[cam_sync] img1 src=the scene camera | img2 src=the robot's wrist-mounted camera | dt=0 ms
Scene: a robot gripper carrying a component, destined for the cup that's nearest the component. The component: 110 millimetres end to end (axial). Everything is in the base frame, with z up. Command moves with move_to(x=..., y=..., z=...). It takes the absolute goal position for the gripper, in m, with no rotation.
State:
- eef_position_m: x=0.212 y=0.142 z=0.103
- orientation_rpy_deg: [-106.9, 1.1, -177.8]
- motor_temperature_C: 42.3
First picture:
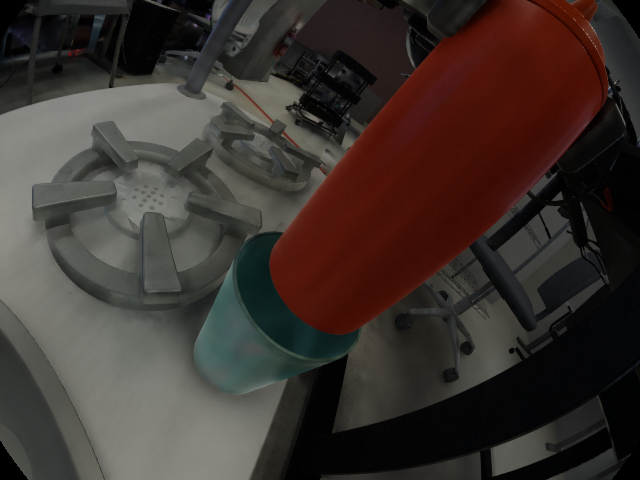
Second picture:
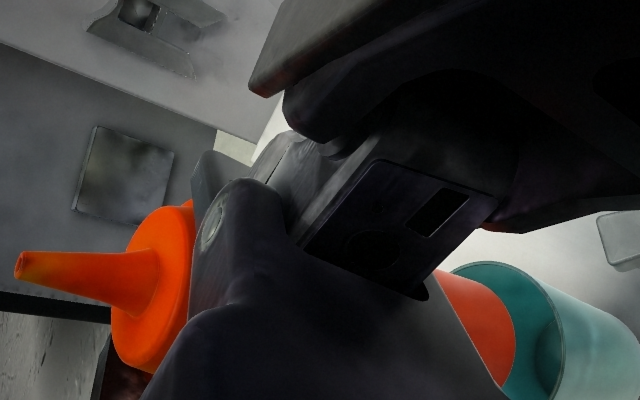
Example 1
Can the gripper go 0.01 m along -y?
move_to(x=0.212, y=0.132, z=0.103)
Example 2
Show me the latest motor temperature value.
42.3 C
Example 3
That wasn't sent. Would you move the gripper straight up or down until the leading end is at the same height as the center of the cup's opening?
move_to(x=0.212, y=0.142, z=0.096)
